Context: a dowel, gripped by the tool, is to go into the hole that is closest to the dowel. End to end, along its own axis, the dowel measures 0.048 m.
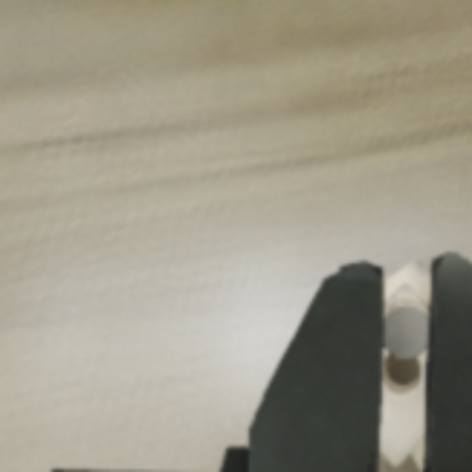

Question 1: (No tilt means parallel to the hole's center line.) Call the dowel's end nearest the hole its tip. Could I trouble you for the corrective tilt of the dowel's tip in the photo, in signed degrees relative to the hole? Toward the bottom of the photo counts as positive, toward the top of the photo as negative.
+3°
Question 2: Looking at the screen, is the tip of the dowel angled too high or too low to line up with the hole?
Too high
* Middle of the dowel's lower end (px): (405, 317)
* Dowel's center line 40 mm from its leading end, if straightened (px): (403, 317)
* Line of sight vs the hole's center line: 4°
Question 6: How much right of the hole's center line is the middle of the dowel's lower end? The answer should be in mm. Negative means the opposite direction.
1
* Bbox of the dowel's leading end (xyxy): [386, 297, 424, 337]
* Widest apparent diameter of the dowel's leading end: 41 px
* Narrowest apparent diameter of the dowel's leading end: 37 px
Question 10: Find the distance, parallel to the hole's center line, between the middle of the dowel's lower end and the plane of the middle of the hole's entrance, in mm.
Hard to tell from nearly end-on: probably 0 to 12 mm. A look from the side would settle it.
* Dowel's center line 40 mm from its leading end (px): (406, 329)
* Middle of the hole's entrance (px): (401, 370)
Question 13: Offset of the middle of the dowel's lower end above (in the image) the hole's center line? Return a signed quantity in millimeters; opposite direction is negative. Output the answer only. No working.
12
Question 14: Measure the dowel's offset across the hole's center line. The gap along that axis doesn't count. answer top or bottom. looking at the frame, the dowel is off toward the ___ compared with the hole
top
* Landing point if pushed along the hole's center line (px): (405, 317)
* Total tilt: 3°
